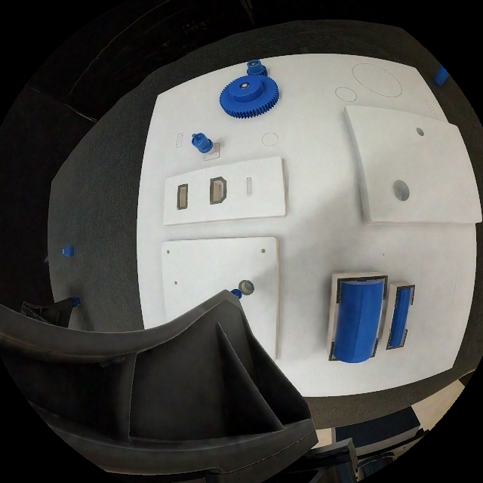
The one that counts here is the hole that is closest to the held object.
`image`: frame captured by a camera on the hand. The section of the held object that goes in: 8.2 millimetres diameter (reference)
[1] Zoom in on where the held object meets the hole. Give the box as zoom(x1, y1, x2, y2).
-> zoom(200, 250, 300, 350)
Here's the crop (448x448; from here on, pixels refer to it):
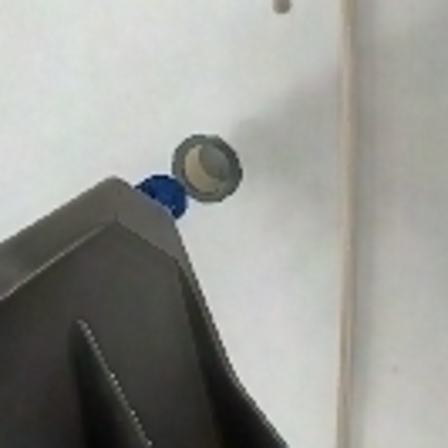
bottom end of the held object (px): [163, 198]
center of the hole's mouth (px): [206, 169]
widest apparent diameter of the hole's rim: 50 px
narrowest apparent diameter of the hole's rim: 47 px
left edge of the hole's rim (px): [182, 167]
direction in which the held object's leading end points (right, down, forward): [0.32, 0.02, 0.95]
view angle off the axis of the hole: 21 degrees
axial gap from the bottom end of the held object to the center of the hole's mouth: 16.5 mm
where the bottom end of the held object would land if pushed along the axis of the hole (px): [194, 175]
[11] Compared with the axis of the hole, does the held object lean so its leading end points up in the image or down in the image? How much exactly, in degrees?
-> Unclear from this view: probably between 33 degrees up and 14 degrees down. A closer look or another angle would help.
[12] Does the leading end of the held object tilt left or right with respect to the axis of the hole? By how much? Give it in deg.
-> Can't tell exactly from this view: somewhere between 31 degrees left and 16 degrees right. A closer look or another angle would help.
